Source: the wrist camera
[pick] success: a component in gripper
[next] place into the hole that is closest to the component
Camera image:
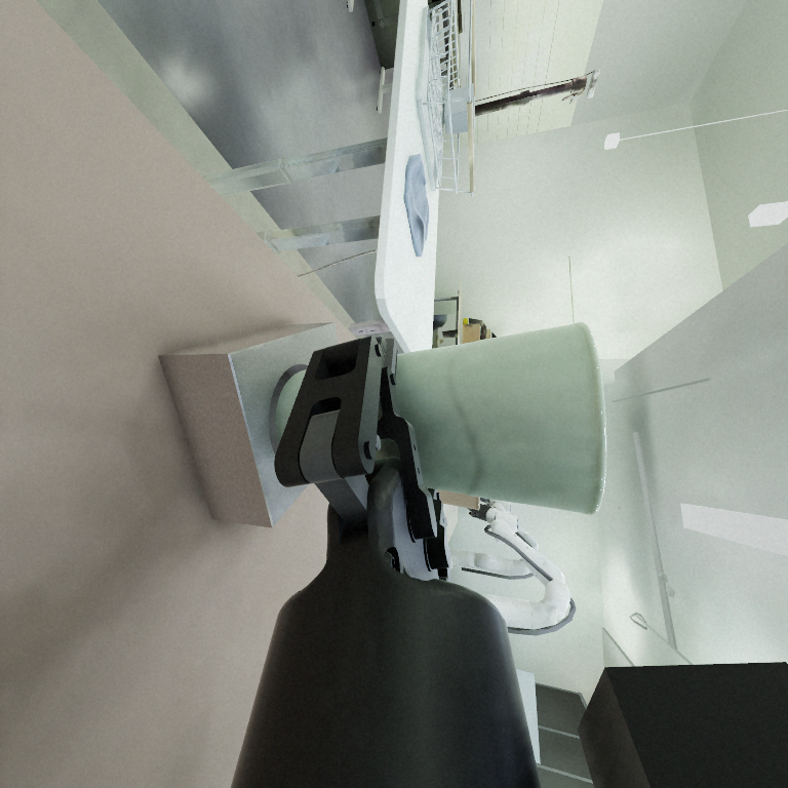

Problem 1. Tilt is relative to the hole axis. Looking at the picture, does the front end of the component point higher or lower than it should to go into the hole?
lower
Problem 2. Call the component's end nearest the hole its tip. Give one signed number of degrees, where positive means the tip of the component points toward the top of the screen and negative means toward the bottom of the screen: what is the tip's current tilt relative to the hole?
-1.9
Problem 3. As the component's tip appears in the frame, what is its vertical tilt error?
Tip tilted down
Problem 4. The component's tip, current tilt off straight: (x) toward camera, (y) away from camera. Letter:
y
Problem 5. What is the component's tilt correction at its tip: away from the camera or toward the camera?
The tip needs 7.8° toward the camera.
